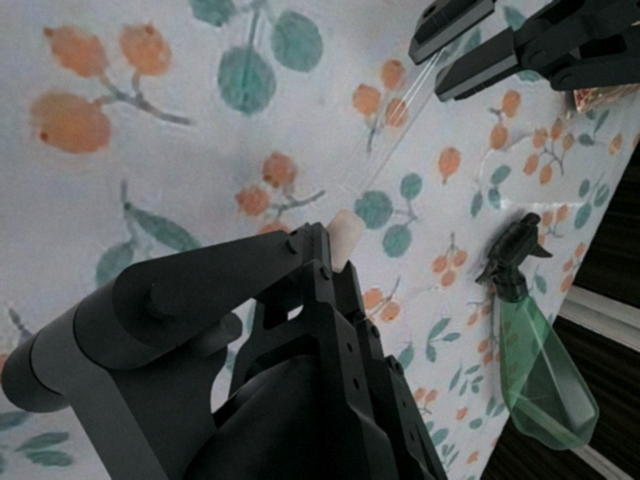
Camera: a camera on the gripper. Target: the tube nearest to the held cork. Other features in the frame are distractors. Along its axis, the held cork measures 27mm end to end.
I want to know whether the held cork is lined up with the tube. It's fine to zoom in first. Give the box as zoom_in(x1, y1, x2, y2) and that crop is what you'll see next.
zoom_in(310, 150, 430, 270)
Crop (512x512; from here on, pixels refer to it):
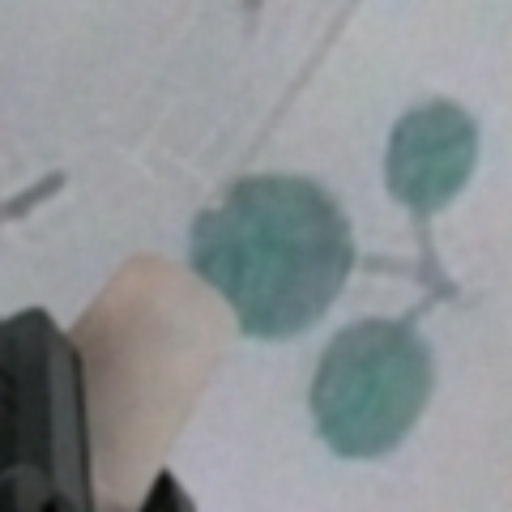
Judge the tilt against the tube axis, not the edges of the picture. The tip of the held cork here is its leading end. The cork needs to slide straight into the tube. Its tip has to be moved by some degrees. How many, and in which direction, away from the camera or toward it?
16 degrees, toward the camera.
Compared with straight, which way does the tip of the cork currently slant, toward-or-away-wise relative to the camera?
Away from the camera
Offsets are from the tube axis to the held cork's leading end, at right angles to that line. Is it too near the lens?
Yes
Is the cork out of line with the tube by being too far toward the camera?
Yes
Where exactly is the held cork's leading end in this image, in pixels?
[182, 293]
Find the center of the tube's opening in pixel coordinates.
[157, 167]
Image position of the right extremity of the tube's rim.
[213, 205]
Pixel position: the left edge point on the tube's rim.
[101, 130]
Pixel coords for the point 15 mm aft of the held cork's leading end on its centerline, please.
[115, 393]
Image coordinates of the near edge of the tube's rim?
[162, 155]
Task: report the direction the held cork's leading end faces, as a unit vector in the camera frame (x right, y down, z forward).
[0.55, -0.79, 0.27]
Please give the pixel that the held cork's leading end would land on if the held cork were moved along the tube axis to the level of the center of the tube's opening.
[242, 205]
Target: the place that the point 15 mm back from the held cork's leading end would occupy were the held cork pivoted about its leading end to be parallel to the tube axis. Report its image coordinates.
[112, 397]
